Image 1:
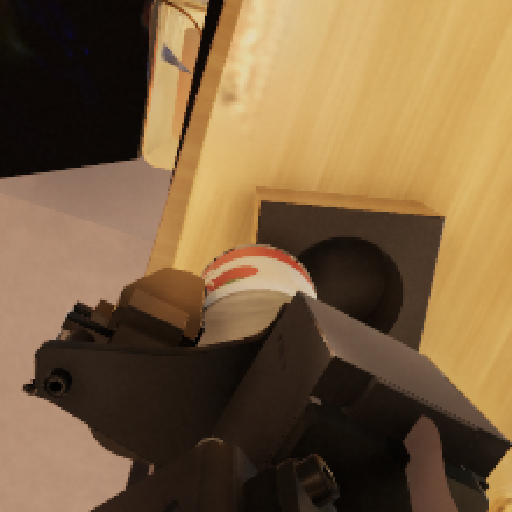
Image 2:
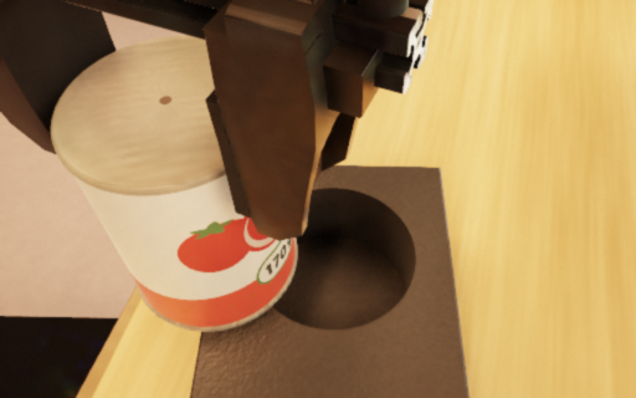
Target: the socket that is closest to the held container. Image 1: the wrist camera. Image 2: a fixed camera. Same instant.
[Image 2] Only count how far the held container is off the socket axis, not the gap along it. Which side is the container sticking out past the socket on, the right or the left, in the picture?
left
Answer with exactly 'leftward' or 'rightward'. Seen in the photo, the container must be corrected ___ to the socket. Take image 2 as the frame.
rightward
